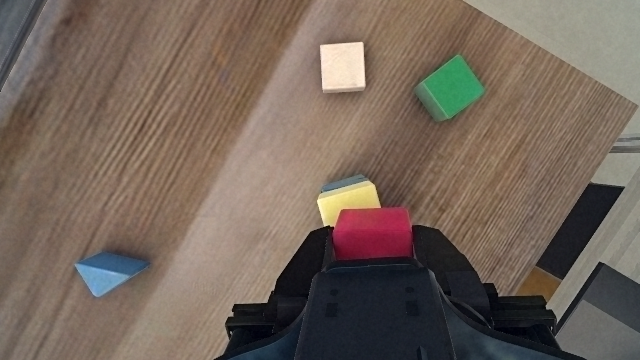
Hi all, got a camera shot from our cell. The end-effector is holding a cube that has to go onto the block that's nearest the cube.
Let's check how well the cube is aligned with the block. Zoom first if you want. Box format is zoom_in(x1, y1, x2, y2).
zoom_in(270, 90, 540, 360)
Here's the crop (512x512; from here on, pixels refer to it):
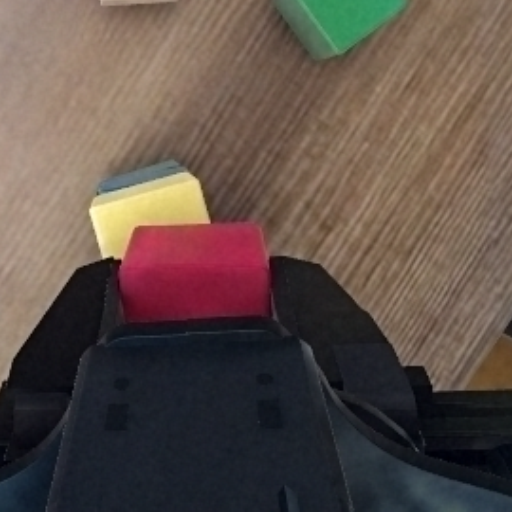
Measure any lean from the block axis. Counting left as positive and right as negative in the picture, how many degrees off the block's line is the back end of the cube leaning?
6°
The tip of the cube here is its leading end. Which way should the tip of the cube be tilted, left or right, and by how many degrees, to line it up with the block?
Left, 6 degrees
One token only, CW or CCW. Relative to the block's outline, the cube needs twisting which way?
CCW
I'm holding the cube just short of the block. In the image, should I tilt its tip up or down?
Down
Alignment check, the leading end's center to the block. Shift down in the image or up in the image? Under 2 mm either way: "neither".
Down
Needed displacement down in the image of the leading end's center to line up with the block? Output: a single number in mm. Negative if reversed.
8.3
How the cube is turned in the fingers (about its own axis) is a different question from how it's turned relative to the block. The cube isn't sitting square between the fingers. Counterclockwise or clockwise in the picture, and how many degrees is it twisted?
Clockwise, 2°
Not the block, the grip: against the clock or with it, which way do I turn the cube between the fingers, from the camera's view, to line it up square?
against
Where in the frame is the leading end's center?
(200, 280)
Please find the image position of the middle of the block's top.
(173, 302)
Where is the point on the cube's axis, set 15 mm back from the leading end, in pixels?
(199, 306)
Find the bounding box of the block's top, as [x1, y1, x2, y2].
[90, 177, 256, 423]
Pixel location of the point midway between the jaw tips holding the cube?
(199, 304)
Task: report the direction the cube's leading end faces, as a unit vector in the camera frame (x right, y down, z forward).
[0.15, -0.24, 0.96]
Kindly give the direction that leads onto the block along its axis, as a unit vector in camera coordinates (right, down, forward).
[0.04, -0.07, 1.00]
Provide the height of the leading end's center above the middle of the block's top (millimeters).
10.8 mm
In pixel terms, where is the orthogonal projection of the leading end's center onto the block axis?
(177, 313)
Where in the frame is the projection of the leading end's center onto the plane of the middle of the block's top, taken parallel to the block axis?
(195, 271)
